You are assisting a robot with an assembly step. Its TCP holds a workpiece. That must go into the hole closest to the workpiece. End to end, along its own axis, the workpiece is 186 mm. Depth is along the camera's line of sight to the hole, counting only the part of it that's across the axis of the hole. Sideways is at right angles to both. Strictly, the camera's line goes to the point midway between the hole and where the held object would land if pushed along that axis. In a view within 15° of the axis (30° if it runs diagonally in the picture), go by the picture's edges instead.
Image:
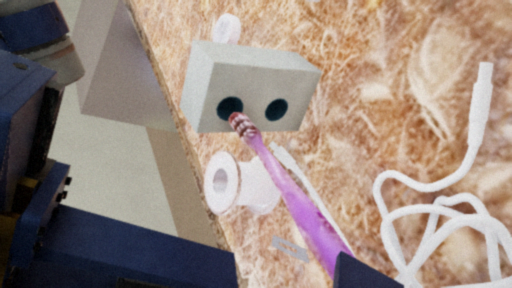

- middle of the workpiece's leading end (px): [235, 116]
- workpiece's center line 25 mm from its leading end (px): [250, 136]
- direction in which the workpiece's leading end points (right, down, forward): [-0.40, -0.56, 0.72]
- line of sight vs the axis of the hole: 40°
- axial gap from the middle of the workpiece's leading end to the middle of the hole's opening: 3.5 mm
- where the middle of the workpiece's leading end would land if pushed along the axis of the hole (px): [233, 113]
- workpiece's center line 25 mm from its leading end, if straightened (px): [252, 136]

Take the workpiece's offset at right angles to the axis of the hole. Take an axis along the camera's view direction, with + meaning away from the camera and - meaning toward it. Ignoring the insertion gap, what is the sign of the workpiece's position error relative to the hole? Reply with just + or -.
+

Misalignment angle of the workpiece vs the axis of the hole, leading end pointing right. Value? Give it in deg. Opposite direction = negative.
2

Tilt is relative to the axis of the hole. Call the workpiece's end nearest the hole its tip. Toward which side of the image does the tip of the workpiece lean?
Right

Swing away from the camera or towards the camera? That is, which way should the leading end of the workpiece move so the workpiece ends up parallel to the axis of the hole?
towards
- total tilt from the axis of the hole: 4°
